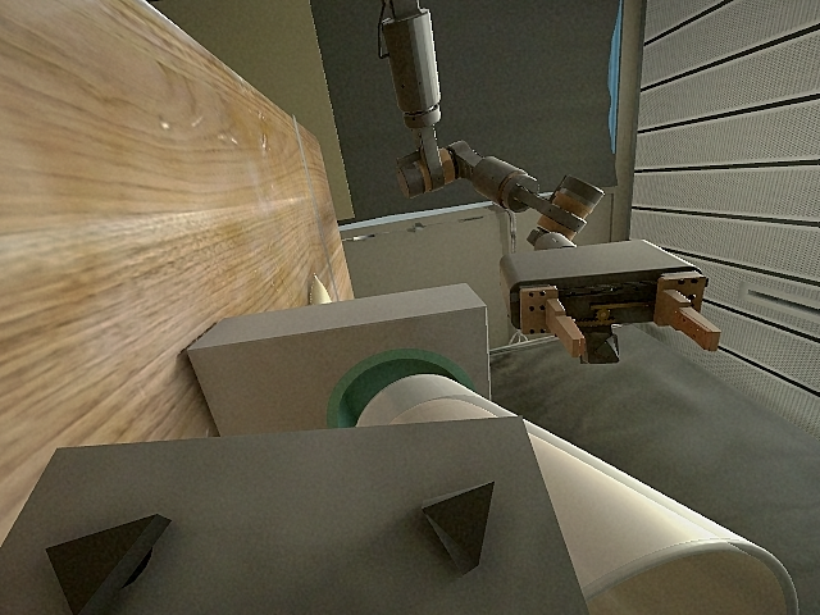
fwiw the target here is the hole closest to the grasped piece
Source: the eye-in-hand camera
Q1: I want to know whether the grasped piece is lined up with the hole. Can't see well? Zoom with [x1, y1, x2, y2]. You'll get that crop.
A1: [240, 250, 540, 550]
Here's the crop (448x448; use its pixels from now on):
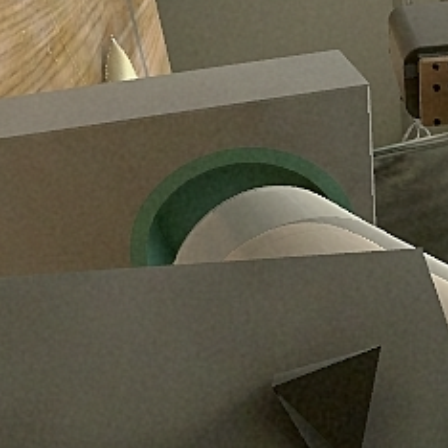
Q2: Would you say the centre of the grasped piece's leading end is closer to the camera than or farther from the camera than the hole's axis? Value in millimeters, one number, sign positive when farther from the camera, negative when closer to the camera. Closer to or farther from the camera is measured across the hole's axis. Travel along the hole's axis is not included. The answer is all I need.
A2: -6.9
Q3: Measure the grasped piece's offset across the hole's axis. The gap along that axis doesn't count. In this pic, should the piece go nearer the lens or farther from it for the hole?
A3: Farther
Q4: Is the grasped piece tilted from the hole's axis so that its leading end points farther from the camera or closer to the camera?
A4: farther
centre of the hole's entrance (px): (246,249)
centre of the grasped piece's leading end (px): (264,273)
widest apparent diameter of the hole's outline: 197 px
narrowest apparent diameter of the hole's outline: 162 px
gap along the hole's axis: 21.5 mm
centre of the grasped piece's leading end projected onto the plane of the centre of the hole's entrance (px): (258,231)
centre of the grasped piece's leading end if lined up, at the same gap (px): (251,294)
